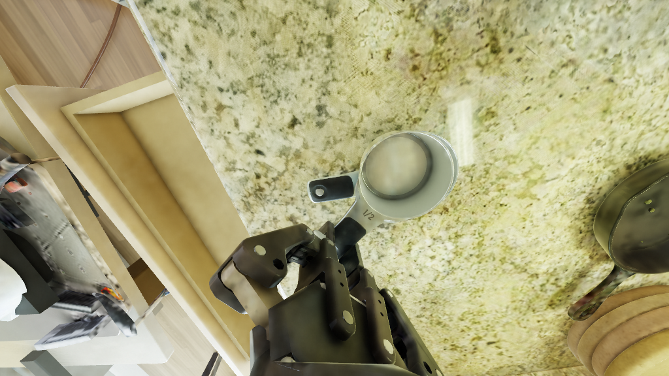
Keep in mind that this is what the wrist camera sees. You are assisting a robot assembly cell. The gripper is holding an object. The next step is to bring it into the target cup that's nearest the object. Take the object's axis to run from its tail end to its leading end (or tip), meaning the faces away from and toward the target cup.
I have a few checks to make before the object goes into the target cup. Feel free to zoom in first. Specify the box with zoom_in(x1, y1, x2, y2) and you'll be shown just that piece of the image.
zoom_in(270, 60, 490, 280)
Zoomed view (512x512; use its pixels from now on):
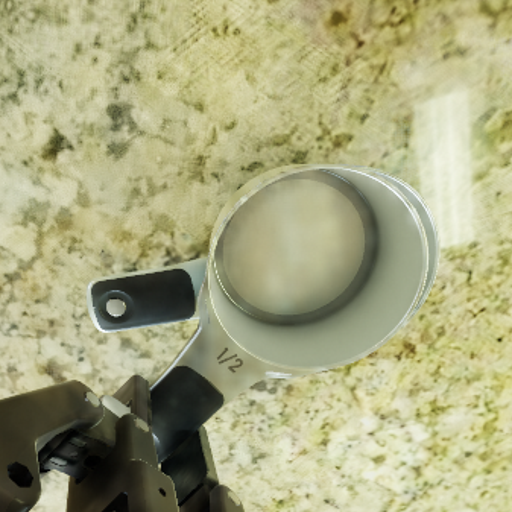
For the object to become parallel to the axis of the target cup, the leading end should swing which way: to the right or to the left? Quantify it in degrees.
Left, 2°
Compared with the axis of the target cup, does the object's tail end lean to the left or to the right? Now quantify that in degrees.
Left, 2°
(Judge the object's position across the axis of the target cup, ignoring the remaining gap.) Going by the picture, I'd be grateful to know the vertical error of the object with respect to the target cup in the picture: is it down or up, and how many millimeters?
Up, 11.5 mm
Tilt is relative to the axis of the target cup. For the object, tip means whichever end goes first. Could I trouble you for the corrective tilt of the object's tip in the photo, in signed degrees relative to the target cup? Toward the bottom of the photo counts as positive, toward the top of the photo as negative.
-2°
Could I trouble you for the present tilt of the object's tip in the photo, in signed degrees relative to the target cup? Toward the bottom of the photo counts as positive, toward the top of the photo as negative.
+2°
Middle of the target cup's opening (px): [334, 270]
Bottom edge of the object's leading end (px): [284, 325]
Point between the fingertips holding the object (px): [153, 418]
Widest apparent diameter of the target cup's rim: 209 px
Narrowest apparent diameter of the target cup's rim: 178 px
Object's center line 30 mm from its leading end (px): [311, 272]
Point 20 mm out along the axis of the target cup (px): [352, 287]
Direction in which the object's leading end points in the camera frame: [0.06, -0.34, 0.94]
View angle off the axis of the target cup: 27°
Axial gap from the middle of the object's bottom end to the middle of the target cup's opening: 8.0 mm
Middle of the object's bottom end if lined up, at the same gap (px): [341, 277]
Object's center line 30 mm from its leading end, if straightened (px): [315, 275]
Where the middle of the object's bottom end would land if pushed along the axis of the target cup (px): [287, 244]
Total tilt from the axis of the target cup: 3°
